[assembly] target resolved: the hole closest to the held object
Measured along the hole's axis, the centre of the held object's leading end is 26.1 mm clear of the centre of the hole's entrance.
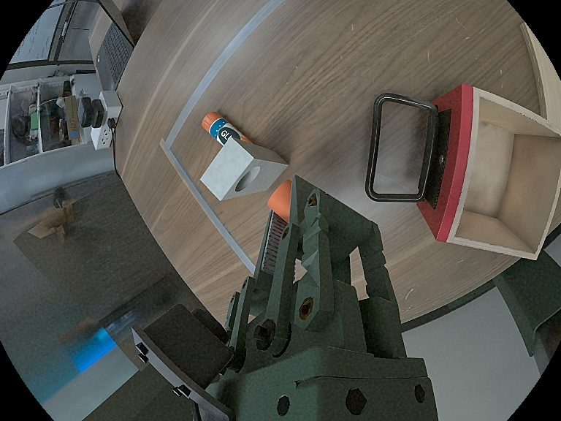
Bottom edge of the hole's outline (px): (236, 191)
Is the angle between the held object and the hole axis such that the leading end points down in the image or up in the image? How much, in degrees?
3.1° down
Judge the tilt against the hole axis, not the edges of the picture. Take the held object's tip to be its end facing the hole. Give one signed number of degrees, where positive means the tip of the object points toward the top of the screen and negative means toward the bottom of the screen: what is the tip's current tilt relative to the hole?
-3.1
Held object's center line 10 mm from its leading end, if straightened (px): (287, 201)
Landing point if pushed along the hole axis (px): (255, 170)
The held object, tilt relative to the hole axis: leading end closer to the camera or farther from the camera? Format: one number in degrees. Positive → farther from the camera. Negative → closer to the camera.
4.4
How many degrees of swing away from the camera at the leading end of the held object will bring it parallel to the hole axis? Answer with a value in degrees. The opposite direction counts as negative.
-4.4
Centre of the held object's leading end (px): (278, 192)
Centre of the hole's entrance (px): (247, 179)
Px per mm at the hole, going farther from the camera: 0.3
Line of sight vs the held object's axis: 77.5°
